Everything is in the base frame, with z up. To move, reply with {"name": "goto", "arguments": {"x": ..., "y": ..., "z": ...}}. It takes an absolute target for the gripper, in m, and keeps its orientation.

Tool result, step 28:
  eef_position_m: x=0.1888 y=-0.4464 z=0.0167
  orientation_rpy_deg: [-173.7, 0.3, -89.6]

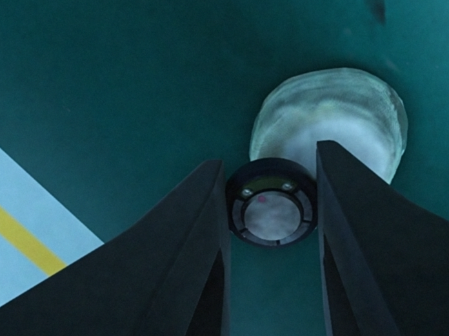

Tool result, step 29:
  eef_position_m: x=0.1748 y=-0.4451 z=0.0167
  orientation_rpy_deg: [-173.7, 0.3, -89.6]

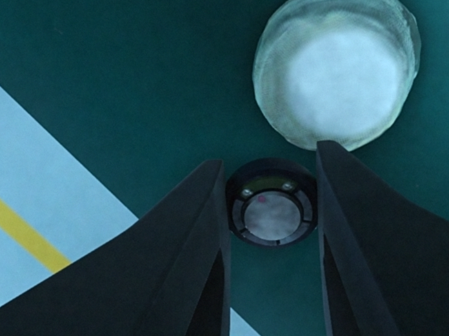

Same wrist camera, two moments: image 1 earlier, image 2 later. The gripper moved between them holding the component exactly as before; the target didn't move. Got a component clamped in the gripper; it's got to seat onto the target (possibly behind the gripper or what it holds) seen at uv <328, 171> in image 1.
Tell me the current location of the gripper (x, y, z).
x=0.1748 y=-0.4451 z=0.0167

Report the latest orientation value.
[-173.7, 0.3, -89.6]

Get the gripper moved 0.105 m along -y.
{"name": "goto", "arguments": {"x": 0.1748, "y": -0.5501, "z": 0.0167}}

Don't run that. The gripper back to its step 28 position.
{"name": "goto", "arguments": {"x": 0.1888, "y": -0.4464, "z": 0.0167}}
